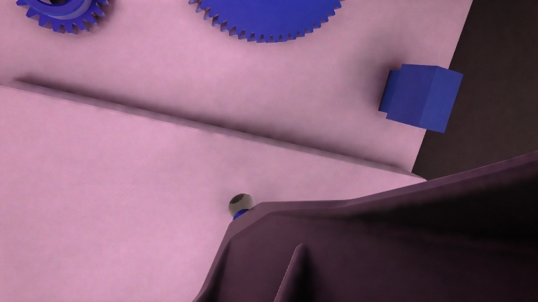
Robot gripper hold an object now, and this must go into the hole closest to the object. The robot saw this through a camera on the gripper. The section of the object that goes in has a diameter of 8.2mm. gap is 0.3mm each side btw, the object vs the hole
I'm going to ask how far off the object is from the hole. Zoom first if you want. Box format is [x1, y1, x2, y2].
[180, 170, 280, 270]
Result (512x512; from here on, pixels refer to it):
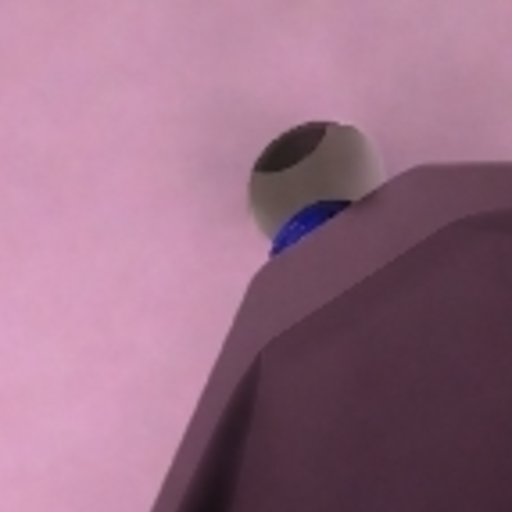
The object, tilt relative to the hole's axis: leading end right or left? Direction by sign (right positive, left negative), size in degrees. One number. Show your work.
Leading end at (330, 259)
10 mm back along its center line: (361, 316)
If it were straight, that would be at (376, 333)
The difference has a component of 14.4 px left
At about 16.88 px/mm, that's 14.4 / 16.88 = 0.9 mm
Its tail end leans asin(0.9 / 10) = 5° that way, so its leading end points right
Final answer: 5
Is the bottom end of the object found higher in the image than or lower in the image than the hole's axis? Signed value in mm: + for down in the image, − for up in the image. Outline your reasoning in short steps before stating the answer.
Leading end at (330, 259), hole at (317, 187)
Gap along the axis ≈ 7.3 mm
Pushed straight in, it lands at (301, 212)
Its miss has a component of 22.7 px down in the image
Scale that way ≈ 13.88 px/mm
Offset = 22.7 / 13.88 = 1.6 mm
Final answer: 1.6
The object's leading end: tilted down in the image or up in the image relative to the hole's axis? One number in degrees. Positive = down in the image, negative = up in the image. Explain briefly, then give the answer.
Leading end at (330, 259)
10 mm back along its center line: (361, 316)
If it were straight, that would be at (376, 333)
The difference has a component of 19.1 px up in the image
At about 15.67 px/mm, that's 19.1 / 15.67 = 1.2 mm
Its tail end leans asin(1.2 / 10) = 7° that way, so its leading end points down in the image
Final answer: 7
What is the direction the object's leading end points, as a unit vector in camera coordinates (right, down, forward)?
[-0.24, -0.14, 0.96]
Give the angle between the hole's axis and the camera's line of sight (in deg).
28°
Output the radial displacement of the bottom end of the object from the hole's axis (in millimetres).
2.0 mm
